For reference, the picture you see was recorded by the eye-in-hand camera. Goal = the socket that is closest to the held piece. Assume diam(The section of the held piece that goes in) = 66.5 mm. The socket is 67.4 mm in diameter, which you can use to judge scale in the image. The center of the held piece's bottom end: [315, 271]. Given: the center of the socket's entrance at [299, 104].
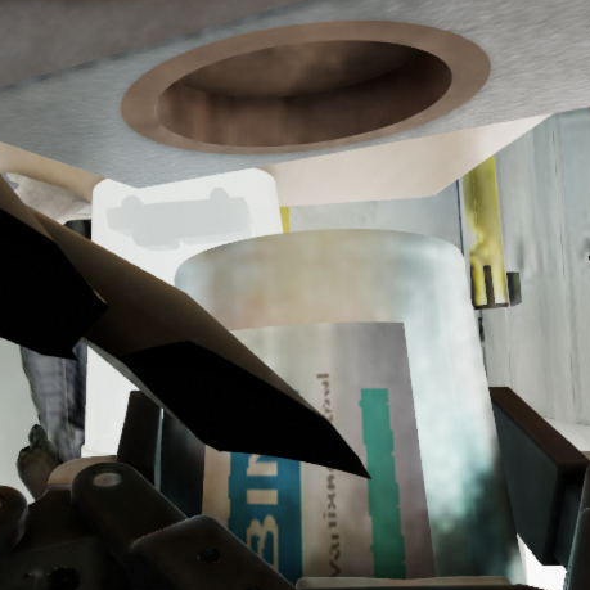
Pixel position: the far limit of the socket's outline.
[302, 144]

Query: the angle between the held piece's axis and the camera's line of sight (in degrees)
76°

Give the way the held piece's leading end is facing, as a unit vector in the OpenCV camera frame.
[-0.02, -0.98, 0.18]

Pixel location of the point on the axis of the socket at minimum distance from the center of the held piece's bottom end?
[310, 272]

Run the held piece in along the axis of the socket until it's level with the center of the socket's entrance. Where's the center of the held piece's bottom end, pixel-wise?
[303, 102]

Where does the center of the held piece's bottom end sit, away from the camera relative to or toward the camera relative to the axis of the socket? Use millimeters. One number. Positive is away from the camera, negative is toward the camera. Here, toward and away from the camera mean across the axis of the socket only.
-1

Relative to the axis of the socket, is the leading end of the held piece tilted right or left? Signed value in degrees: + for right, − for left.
+1

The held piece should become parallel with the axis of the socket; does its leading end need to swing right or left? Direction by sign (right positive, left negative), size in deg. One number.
-1

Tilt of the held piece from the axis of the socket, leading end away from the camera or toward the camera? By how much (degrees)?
away, 9°

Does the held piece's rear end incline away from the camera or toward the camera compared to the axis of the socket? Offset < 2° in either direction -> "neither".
toward

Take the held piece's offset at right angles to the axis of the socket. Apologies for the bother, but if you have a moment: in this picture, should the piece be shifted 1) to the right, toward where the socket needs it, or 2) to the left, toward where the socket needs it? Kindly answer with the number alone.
2
